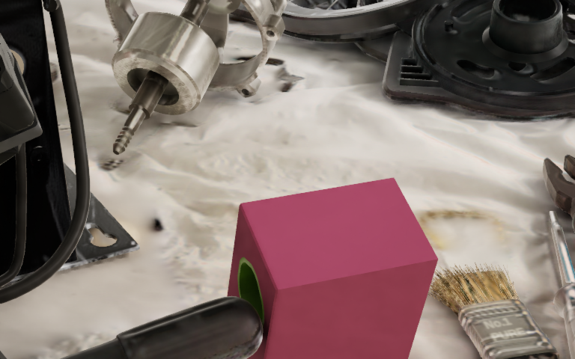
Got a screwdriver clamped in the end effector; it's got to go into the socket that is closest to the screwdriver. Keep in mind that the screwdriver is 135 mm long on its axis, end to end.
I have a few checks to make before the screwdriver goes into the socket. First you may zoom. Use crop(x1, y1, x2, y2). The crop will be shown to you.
crop(110, 159, 310, 359)
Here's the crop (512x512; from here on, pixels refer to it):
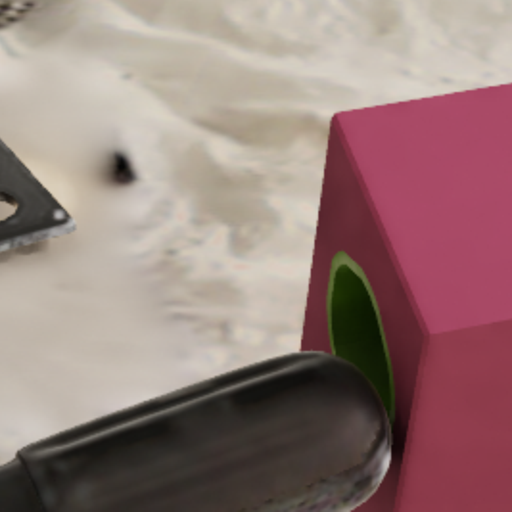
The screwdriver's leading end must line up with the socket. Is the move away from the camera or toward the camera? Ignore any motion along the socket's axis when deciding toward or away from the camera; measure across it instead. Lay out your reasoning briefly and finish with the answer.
Leading end at (378, 411), socket at (360, 354)
Gap along the axis ≈ 1.4 mm
Pushed straight in, it lands at (389, 409)
Its miss has a component of 19.0 px toward the camera
Scale that way ≈ 2.26 px/mm
Offset = 19.0 / 2.26 = 8.4 mm
Answer: Away
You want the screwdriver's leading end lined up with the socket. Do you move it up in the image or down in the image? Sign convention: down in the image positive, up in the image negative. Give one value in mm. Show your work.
Leading end at (378, 411), socket at (360, 354)
Gap along the axis ≈ 1.4 mm
Pushed straight in, it lands at (389, 409)
Its miss has a component of 59.1 px down in the image
Scale that way ≈ 8.31 px/mm
Offset = 59.1 / 8.31 = 7.1 mm
Answer: -7.1
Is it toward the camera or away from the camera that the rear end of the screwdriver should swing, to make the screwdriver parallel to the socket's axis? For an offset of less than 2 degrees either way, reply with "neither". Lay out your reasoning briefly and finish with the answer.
If it were straight, the screwdriver would be seen about 74° from end-on
It's seen about 79° from end-on
Its rear end leans 79 - 74 = 5° away from the camera, so its leading end points toward the camera
Answer: Toward
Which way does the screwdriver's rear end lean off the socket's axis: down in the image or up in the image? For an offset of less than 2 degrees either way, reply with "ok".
Down
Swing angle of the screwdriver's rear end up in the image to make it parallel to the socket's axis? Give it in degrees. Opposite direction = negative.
9
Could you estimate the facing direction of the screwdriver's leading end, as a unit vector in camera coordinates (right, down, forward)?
[0.92, -0.31, 0.25]
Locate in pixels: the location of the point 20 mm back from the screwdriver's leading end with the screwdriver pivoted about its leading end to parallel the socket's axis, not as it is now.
(218, 443)
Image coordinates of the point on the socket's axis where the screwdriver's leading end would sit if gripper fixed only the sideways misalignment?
(349, 356)
